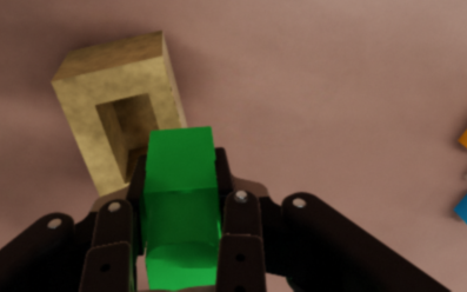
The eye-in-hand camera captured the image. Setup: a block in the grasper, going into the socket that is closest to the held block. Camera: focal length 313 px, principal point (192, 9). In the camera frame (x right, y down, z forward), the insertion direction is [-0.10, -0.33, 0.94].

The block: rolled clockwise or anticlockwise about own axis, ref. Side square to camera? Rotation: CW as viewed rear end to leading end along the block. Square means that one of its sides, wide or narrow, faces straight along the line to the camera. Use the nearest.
anticlockwise

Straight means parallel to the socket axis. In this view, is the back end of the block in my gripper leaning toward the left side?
Yes

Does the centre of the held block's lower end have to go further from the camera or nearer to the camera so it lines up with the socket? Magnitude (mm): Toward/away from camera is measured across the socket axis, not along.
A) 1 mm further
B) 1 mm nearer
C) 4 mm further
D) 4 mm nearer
A

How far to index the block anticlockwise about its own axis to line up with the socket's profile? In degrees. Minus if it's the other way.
8

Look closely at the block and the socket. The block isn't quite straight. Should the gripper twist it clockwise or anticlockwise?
anticlockwise
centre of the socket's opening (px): (135, 140)
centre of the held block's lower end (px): (185, 175)
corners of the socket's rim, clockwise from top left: (94, 105), (148, 92), (172, 172), (124, 184)
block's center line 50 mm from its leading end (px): (186, 280)
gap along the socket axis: 29 mm
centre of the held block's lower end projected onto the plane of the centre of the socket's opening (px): (181, 137)
